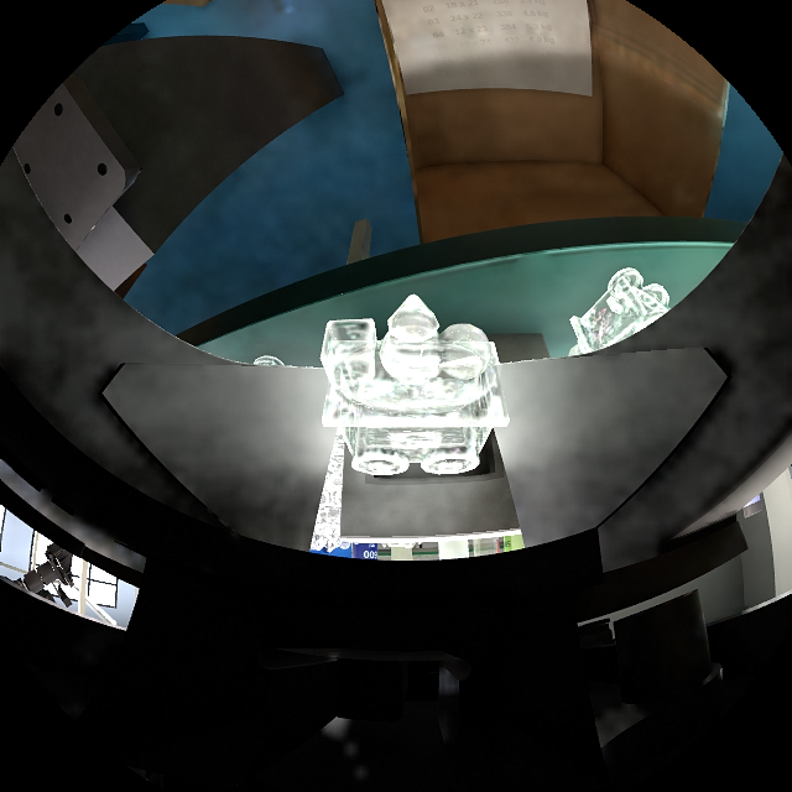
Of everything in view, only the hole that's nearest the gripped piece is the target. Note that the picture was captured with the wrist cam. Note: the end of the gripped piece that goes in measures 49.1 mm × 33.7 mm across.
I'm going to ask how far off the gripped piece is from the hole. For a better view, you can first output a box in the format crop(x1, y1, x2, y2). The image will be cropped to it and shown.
crop(300, 280, 580, 560)
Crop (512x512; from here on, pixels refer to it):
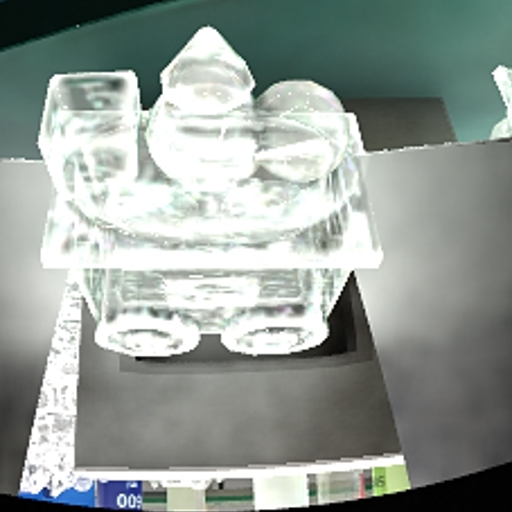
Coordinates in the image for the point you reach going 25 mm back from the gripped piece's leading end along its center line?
(207,239)
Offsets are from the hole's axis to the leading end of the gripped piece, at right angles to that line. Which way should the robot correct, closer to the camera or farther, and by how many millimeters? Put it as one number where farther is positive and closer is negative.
+2.4 mm
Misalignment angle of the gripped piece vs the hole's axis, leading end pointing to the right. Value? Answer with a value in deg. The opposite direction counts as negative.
0
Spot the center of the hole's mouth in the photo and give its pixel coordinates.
(243,288)
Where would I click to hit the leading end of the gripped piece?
(210,290)
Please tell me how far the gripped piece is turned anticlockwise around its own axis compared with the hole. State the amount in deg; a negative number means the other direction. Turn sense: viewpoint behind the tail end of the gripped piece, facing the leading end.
-1
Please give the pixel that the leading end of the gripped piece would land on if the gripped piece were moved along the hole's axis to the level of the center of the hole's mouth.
(211,297)
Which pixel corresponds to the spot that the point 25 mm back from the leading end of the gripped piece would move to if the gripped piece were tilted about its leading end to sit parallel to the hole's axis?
(207,241)
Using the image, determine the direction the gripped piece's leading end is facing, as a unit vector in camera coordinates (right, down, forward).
[0.08, 0.53, 0.85]
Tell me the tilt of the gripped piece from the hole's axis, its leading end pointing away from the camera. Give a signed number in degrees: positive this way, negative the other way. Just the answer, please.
-1
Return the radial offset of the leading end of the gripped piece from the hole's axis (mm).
8.2
